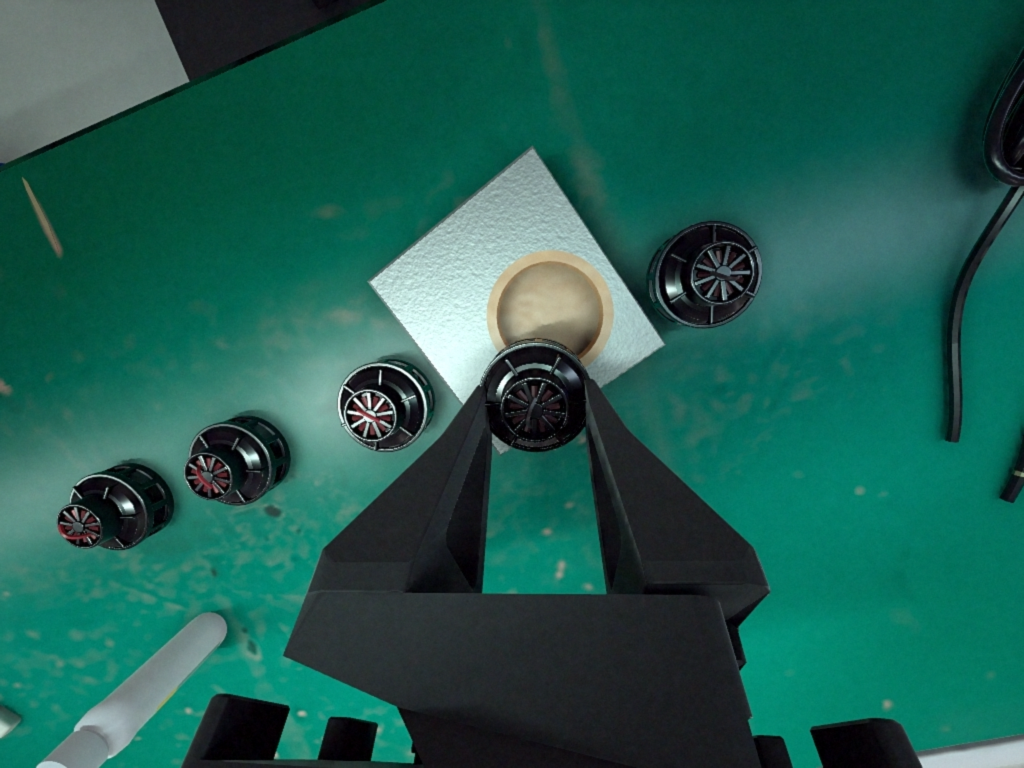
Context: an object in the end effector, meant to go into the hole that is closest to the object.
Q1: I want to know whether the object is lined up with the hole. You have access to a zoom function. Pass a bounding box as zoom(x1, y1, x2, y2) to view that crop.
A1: zoom(310, 180, 690, 560)
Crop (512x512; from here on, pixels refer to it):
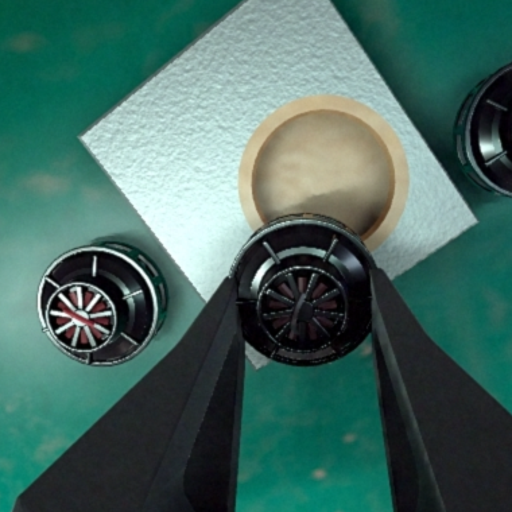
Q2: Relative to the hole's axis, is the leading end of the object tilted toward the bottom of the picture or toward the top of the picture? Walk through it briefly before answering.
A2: Leading end at (304, 280)
30 mm back along its center line: (302, 316)
If it were straight, that would be at (303, 307)
The difference has a component of 8.8 px toward the bottom of the picture
At about 4.37 px/mm, that's 8.8 / 4.37 = 2.0 mm
Its tail end leans asin(2.0 / 30) = 4° that way, so its leading end points toward the top of the picture
=> Up
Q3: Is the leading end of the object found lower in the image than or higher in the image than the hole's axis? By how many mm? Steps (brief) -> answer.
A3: Leading end at (304, 280), hole at (322, 183)
Gap along the axis ≈ 3.8 mm
Pushed straight in, it lands at (304, 278)
Its miss has a component of 94.3 px toward the bottom of the picture
Scale that way ≈ 3.58 px/mm
Offset = 94.3 / 3.58 = 26.3 mm
=> 26.3 mm lower
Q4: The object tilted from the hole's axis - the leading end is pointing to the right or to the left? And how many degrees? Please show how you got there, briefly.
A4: Leading end at (304, 280)
30 mm back along its center line: (302, 316)
If it were straight, that would be at (303, 307)
The difference has a component of 0.6 px to the left
At about 4.52 px/mm, that's 0.6 / 4.52 = 0.1 mm
Its tail end leans asin(0.1 / 30) = 0° that way
=> 0 degrees
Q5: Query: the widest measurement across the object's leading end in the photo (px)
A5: 140
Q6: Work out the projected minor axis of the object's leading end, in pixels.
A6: 133
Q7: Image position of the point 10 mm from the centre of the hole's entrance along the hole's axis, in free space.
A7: (323, 184)
